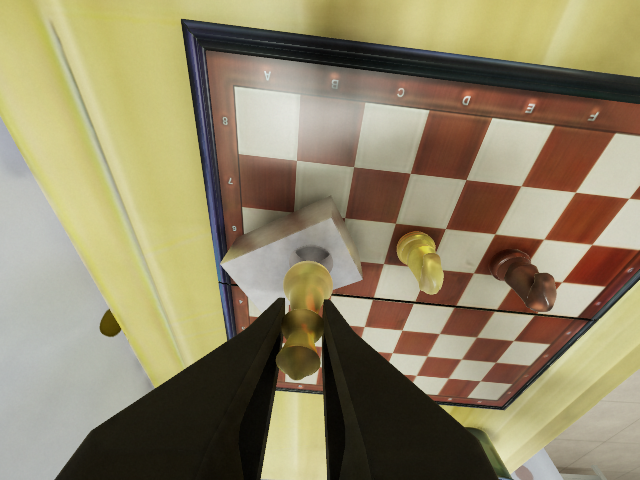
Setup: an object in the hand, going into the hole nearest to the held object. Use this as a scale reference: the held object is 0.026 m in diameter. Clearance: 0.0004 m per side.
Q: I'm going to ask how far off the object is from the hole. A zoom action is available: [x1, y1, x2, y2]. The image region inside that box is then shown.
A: [190, 200, 460, 470]
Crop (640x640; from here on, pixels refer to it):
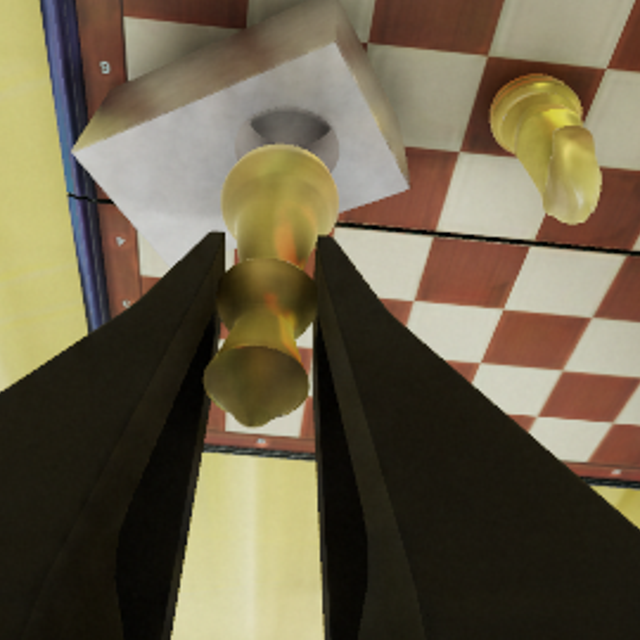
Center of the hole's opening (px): [287, 150]
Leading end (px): [281, 189]
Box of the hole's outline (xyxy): [234, 106, 339, 191]
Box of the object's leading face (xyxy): [227, 142, 335, 232]
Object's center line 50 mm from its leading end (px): [256, 380]
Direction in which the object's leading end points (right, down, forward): [0.03, -0.42, 0.91]
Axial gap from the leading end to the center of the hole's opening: 17 mm
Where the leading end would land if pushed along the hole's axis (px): [286, 145]

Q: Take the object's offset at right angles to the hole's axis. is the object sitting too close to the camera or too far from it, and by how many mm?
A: too close to the camera, 2 mm

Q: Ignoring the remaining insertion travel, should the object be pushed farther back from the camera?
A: Yes.

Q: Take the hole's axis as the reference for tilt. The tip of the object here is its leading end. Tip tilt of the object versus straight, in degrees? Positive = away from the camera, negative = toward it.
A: +5.9°

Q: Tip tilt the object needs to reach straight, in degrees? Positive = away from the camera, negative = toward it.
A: -5.9°

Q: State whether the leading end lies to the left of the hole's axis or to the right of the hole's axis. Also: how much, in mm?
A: 0 mm
